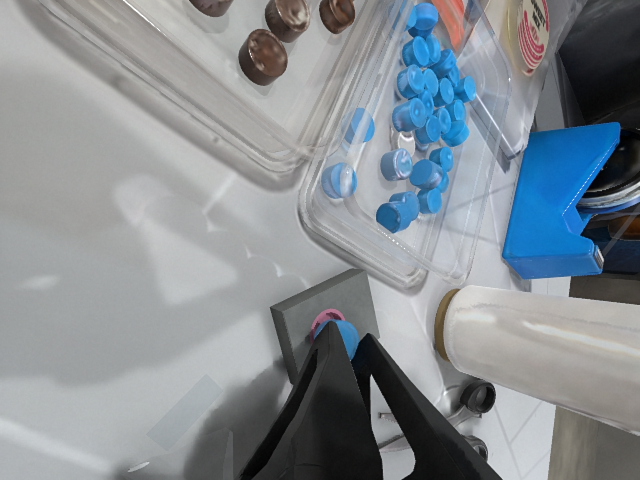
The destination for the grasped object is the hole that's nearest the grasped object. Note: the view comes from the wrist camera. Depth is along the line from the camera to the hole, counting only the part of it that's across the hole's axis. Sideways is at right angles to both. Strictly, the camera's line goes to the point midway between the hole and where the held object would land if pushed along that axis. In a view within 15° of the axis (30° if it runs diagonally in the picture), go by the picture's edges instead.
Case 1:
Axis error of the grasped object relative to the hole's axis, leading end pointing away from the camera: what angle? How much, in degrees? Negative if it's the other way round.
16

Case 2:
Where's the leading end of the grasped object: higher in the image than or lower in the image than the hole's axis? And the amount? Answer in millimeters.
2.6 mm lower

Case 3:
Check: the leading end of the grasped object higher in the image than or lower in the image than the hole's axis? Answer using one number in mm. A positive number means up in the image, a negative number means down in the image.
-2.6

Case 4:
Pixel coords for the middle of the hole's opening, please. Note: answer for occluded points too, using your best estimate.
(328, 332)

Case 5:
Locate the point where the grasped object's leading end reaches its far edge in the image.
(346, 344)

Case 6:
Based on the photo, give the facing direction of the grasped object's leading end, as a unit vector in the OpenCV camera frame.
[-0.39, 0.16, 0.91]

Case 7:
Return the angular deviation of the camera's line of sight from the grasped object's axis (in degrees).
27

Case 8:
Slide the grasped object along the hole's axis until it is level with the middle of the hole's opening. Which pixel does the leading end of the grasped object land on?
(327, 337)

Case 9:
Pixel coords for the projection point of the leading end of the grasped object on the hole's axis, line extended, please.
(332, 333)

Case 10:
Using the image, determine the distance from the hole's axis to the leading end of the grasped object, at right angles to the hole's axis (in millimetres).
2.6
